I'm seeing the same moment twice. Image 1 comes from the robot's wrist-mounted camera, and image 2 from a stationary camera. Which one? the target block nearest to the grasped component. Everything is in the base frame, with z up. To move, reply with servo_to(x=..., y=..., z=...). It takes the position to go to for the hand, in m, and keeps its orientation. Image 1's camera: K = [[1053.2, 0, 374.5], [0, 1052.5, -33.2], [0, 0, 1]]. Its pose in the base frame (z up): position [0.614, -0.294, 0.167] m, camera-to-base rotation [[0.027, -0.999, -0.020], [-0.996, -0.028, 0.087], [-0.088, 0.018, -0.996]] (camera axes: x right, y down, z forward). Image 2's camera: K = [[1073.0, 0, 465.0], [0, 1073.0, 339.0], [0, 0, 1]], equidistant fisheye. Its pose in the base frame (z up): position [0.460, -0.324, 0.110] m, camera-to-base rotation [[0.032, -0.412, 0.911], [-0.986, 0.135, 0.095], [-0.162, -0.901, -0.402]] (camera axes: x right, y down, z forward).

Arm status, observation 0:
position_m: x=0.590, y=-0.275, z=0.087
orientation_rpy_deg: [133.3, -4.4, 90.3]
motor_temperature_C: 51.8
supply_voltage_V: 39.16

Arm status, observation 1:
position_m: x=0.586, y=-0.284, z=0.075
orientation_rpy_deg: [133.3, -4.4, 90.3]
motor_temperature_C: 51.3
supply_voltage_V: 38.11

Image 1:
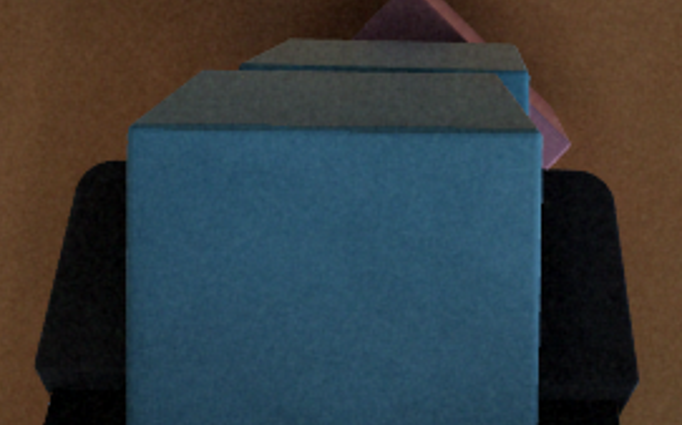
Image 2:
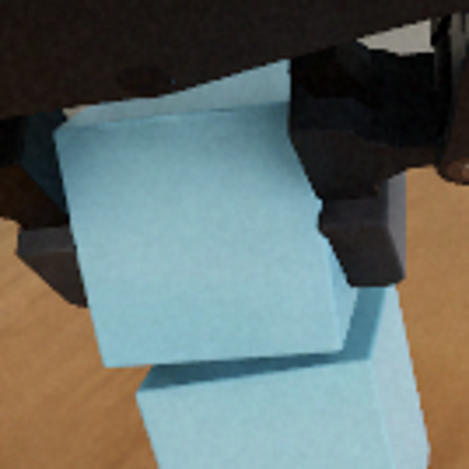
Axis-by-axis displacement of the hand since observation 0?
x=-0.004, y=-0.009, z=-0.012
